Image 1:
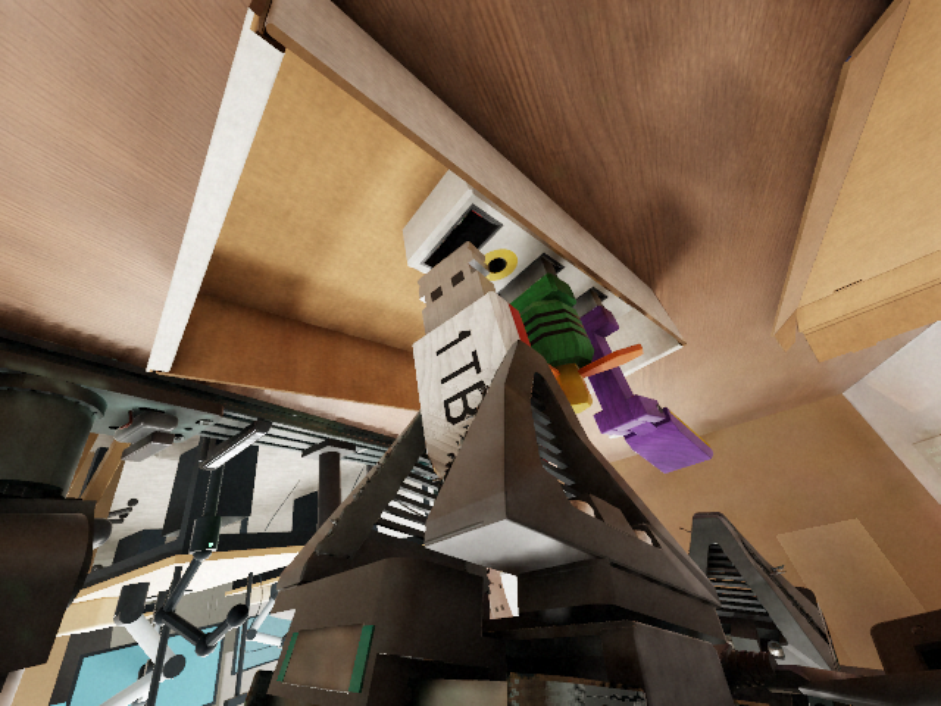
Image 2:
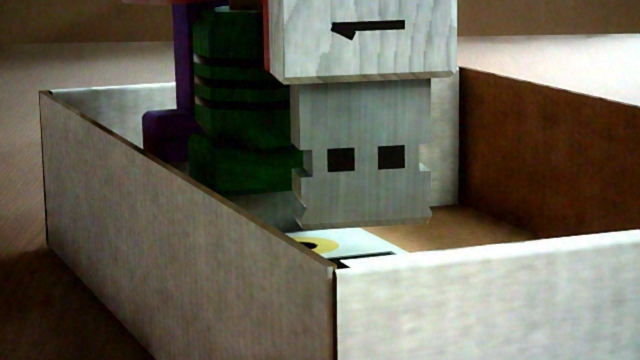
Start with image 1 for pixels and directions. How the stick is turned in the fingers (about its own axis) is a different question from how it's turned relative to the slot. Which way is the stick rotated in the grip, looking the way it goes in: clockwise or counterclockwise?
clockwise
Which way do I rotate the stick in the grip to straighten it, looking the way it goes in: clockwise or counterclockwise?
counterclockwise
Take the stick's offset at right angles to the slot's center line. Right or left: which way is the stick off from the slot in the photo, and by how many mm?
Left, 8.0 mm
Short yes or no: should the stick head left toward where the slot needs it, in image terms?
No
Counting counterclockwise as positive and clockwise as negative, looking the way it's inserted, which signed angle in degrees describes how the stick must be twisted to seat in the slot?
10°
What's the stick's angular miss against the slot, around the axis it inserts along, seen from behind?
10 degrees clockwise
